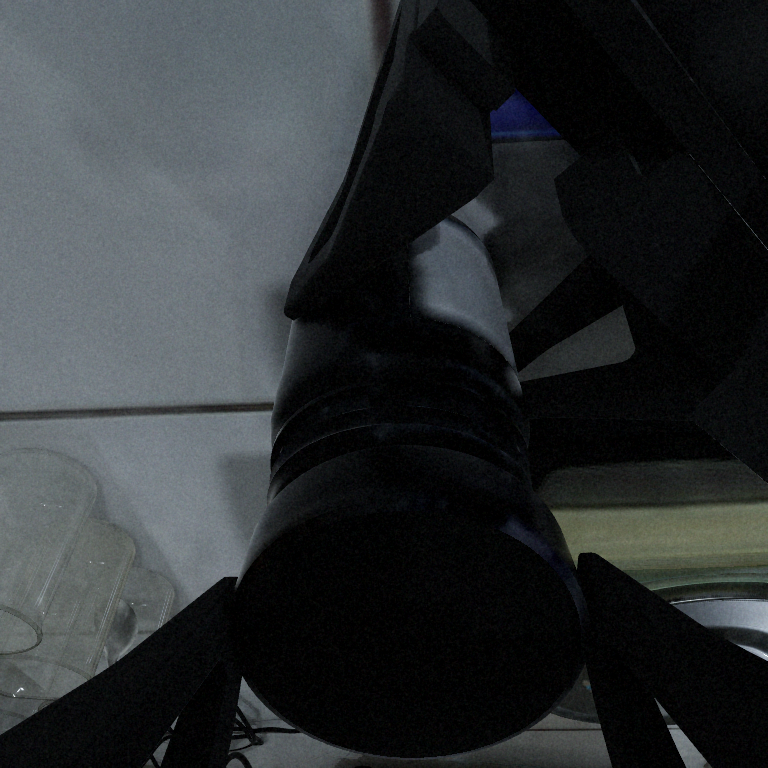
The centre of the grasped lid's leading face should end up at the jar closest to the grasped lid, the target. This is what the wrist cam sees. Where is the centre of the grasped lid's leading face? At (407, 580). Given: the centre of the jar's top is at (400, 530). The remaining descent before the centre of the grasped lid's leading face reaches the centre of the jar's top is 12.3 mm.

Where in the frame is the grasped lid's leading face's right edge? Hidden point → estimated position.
(569, 580)

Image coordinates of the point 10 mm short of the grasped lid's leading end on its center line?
(408, 619)

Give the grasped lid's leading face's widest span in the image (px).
321 px

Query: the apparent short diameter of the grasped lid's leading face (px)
246 px

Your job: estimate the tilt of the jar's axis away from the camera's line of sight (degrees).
58°

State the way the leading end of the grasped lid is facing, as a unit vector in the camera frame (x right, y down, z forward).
[0.02, -0.43, 0.90]

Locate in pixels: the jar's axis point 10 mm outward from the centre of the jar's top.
(401, 572)

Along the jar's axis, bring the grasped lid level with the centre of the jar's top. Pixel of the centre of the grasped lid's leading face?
(406, 528)

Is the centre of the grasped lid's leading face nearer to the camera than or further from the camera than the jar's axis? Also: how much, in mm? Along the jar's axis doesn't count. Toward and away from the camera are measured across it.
nearer, 0.8 mm

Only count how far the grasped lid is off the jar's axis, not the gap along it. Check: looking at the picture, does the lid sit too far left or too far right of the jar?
Too far right

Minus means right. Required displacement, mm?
1.2 mm

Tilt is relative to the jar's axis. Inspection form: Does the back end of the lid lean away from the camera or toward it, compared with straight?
The back end leans 19° toward the camera.

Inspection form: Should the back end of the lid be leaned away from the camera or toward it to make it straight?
The back end should be leaned 19° away from the camera.
